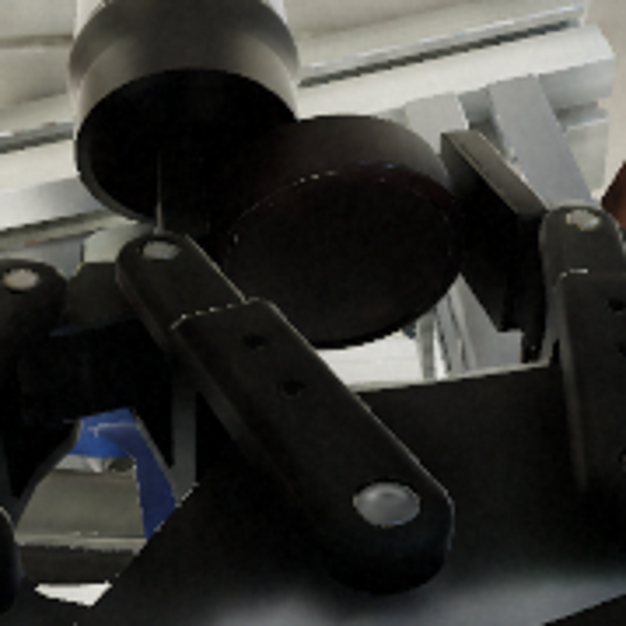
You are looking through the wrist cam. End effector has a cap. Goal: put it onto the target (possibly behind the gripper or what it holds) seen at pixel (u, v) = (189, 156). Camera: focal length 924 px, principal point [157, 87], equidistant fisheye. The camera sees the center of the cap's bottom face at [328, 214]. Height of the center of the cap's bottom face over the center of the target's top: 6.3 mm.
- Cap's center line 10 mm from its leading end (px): [337, 253]
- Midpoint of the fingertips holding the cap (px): [317, 179]
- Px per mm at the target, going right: 5.7
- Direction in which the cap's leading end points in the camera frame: [-0.01, -0.56, 0.83]
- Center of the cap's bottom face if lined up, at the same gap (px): [191, 183]
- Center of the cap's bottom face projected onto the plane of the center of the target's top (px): [322, 188]
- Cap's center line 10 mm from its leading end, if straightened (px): [336, 258]
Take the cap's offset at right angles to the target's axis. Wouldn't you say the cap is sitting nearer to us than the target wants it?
No
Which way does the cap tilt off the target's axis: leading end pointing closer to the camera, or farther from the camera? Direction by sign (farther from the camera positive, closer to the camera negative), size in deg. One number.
+7
